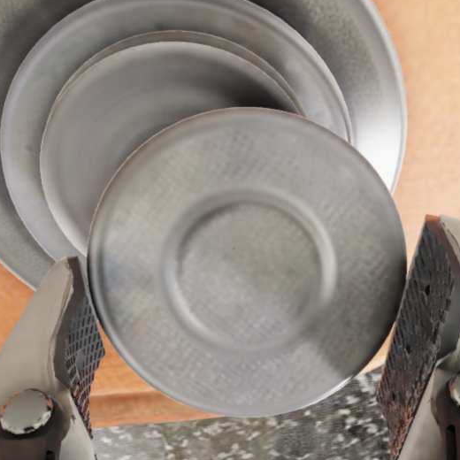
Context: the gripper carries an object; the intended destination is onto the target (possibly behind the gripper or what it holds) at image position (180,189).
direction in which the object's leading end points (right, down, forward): [0.03, -0.28, 0.96]
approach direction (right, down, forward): [-0.04, -0.61, 0.79]
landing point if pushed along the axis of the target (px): (238, 206)
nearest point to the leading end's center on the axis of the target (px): (176, 253)

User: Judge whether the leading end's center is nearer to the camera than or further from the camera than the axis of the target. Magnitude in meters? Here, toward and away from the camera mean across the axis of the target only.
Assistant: 0.0059 m further

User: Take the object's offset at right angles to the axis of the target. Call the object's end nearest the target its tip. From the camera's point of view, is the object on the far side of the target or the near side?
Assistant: The far side

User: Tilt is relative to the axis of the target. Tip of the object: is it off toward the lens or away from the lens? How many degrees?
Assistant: Away from the lens, 22°

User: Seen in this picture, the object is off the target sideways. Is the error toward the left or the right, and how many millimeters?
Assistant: Toward the right, 16.1 mm

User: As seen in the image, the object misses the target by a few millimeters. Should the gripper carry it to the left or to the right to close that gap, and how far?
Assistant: To the left, 16.1 mm
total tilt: 22°
